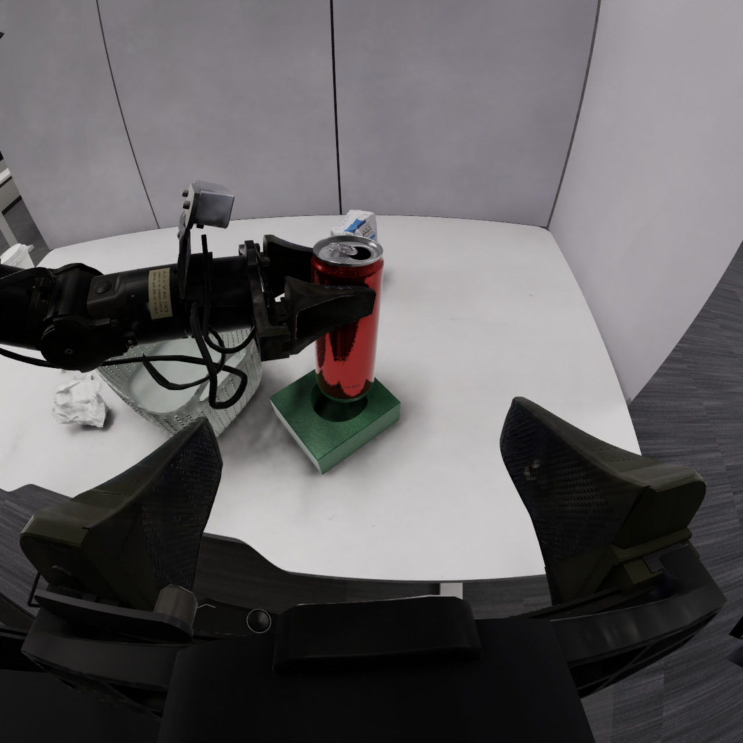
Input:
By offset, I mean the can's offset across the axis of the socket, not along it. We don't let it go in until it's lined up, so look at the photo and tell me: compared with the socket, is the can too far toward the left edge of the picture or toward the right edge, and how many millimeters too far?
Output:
Toward the right edge, 7.5 mm
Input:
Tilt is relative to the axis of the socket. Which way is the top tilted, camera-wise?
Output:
Away from the camera.
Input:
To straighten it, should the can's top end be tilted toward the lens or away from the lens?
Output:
Toward the lens, 8 degrees.
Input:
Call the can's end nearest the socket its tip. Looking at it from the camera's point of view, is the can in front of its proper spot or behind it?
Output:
behind
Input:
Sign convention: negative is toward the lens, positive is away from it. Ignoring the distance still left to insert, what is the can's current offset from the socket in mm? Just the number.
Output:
10.6
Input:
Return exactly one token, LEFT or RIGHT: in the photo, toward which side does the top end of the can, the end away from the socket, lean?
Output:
RIGHT
